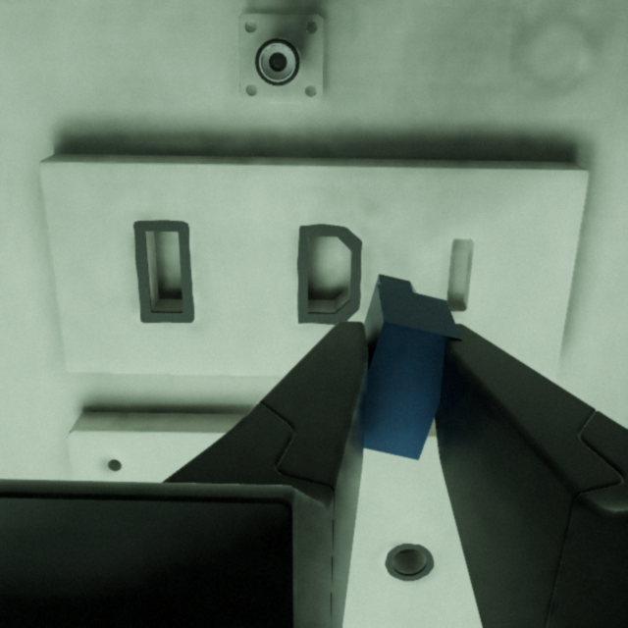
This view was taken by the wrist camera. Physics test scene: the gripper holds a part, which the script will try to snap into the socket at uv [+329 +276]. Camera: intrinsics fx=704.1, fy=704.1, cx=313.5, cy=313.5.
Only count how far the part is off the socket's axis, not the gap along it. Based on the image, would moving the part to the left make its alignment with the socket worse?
No
